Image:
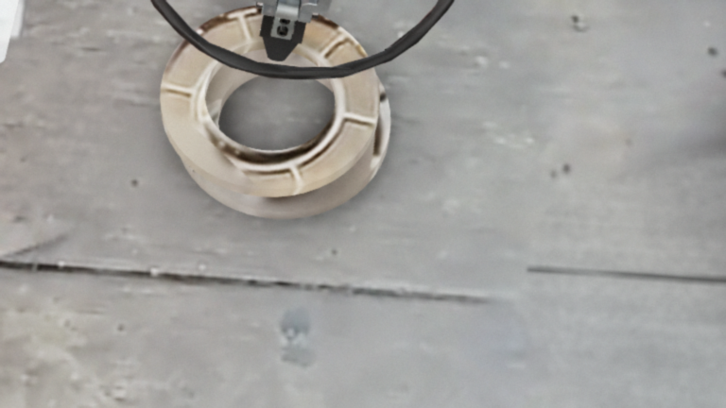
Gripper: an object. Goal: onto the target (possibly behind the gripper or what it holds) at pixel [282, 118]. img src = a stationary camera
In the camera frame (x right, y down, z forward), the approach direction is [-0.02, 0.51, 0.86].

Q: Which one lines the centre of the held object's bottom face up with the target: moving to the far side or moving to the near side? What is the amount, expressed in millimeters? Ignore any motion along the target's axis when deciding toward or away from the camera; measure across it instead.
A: 0 mm
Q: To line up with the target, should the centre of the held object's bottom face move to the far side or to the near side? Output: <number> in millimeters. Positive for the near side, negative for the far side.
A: 0
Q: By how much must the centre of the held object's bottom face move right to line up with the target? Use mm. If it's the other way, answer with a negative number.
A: 6
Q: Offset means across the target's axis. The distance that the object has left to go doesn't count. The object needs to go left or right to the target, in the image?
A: Right
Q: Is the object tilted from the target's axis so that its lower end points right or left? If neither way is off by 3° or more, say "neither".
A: neither
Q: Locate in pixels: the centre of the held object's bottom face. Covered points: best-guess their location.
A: (270, 103)
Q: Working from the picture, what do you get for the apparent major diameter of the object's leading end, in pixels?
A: 219 px
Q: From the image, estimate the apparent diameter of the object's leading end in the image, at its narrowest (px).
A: 183 px
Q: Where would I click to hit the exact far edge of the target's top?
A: (282, 27)
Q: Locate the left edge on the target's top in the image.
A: (173, 118)
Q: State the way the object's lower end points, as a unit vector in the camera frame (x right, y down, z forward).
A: [-0.04, 0.51, 0.86]
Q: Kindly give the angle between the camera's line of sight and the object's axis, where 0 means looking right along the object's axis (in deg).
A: 33°
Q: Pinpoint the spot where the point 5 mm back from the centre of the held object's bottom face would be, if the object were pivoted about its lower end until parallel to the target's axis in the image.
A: (270, 97)
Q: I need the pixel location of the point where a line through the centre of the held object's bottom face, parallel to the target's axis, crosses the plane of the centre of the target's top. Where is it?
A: (270, 118)
